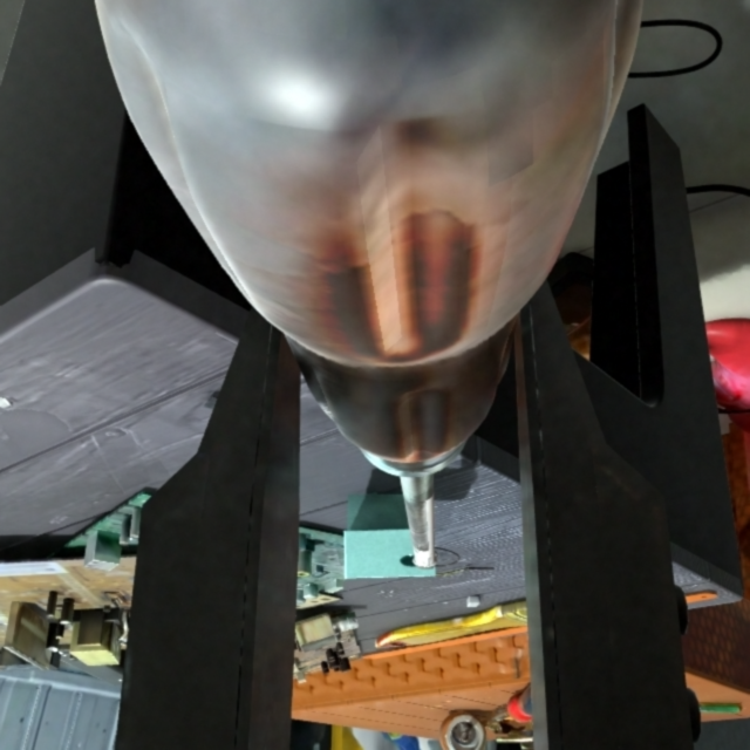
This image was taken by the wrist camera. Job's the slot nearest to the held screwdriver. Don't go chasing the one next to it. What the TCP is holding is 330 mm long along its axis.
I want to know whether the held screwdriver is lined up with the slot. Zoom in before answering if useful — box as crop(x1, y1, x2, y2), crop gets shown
crop(370, 510, 490, 630)
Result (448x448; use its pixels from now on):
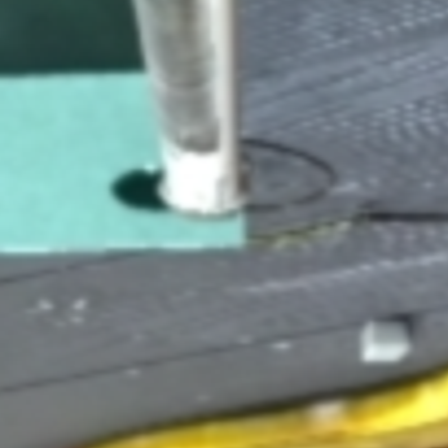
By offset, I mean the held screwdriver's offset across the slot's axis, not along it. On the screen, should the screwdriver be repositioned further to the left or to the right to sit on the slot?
It should be repositioned further to the left.
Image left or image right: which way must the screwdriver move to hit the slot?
Image left
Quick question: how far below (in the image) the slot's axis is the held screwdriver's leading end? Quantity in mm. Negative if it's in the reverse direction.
+2.9
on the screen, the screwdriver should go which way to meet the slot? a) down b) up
b
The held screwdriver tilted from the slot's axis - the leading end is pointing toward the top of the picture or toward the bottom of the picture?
down
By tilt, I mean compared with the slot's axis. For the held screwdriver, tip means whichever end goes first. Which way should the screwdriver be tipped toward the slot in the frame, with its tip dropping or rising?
rising
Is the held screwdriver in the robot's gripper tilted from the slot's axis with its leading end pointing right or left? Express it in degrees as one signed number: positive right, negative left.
+3
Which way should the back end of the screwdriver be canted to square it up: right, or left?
It should be canted right.
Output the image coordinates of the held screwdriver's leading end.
(208, 217)
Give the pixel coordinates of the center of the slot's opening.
(157, 189)
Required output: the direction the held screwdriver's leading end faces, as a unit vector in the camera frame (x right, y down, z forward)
[0.06, 0.31, 0.95]
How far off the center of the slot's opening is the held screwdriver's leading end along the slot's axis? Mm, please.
Can't tell exactly when looking along the axis: probably 0 to 20 mm. A look from the side would settle it.
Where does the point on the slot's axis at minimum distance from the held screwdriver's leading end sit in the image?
(158, 188)
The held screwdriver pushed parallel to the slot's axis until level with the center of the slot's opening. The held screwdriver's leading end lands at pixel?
(206, 217)
